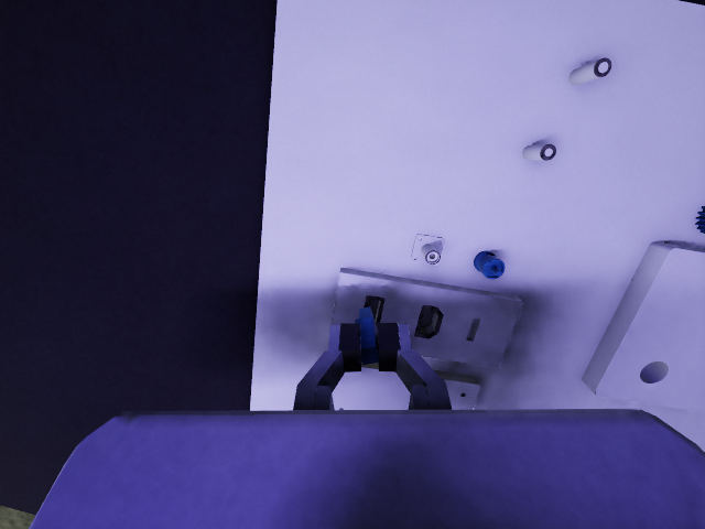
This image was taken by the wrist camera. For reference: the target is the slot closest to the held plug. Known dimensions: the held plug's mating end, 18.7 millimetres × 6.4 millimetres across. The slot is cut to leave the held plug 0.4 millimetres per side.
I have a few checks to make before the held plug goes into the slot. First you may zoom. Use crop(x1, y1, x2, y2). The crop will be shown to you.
crop(310, 240, 440, 370)
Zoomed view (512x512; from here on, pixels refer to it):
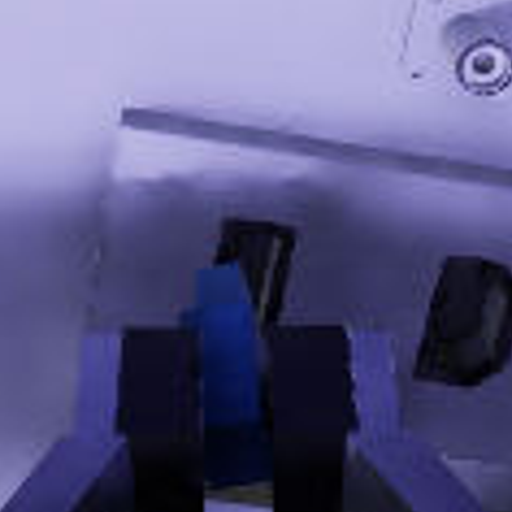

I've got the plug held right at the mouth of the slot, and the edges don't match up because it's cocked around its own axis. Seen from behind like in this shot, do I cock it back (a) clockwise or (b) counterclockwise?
a

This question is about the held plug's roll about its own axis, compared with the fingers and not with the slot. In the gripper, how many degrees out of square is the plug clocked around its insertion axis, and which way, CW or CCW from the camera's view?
13° CCW

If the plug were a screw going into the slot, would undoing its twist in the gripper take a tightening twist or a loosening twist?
It would take a tightening twist of 13 degrees.

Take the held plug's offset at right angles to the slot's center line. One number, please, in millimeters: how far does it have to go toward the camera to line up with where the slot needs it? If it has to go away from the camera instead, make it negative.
-8.3 mm

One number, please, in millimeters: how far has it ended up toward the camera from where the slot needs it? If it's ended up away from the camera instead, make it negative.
+8.3 mm

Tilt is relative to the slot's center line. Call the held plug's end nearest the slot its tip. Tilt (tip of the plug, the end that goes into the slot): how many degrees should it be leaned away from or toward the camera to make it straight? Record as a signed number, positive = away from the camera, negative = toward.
7°

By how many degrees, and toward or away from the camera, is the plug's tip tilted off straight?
7 degrees, toward the camera.

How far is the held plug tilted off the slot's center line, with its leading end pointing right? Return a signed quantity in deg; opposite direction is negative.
1

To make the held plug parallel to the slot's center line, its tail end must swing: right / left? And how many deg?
1° right

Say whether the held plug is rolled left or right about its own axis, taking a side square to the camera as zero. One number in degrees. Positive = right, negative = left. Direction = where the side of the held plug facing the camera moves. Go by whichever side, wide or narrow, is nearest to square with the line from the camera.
-13
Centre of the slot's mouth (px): (247, 288)
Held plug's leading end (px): (233, 319)
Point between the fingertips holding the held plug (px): (233, 347)
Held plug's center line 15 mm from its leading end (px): (234, 390)
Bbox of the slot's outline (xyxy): [213, 230, 281, 344]
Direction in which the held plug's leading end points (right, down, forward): [0.04, -0.45, 0.89]
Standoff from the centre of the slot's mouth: 23.8 mm
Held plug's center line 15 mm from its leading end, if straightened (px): (236, 378)
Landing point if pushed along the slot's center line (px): (229, 243)
